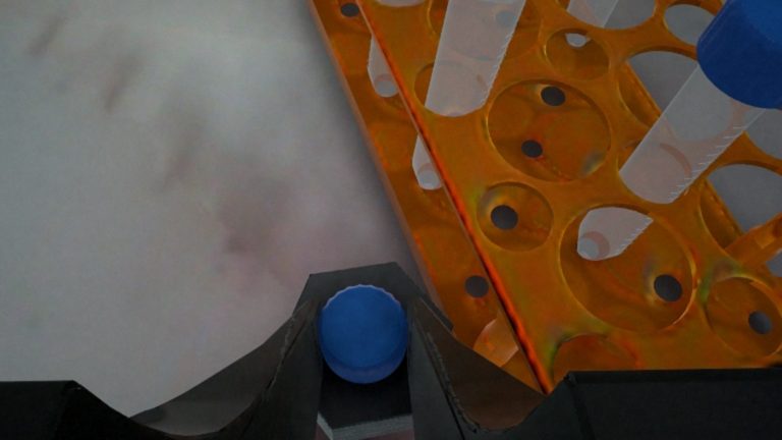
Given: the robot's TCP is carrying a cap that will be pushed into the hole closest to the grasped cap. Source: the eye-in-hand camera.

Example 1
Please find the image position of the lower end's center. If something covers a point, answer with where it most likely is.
(364, 339)
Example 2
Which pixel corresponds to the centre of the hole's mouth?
(365, 339)
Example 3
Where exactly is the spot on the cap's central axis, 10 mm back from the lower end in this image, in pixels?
(362, 328)
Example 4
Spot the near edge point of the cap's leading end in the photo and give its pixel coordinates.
(359, 383)
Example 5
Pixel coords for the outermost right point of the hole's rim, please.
(409, 343)
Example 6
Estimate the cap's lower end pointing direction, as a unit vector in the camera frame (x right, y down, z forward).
[-0.01, 0.43, 0.90]
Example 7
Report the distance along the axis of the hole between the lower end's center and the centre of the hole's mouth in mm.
2.7 mm
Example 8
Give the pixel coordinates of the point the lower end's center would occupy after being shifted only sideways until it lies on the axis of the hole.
(366, 336)
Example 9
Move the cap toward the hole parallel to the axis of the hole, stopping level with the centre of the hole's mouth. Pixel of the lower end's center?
(363, 342)
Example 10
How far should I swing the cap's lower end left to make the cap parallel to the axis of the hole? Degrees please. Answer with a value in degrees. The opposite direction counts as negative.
3
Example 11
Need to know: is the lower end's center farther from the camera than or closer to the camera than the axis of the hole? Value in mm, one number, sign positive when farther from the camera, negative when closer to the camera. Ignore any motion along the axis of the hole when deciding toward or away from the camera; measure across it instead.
-0.8
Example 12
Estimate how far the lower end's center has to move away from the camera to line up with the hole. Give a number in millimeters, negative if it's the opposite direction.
0.8
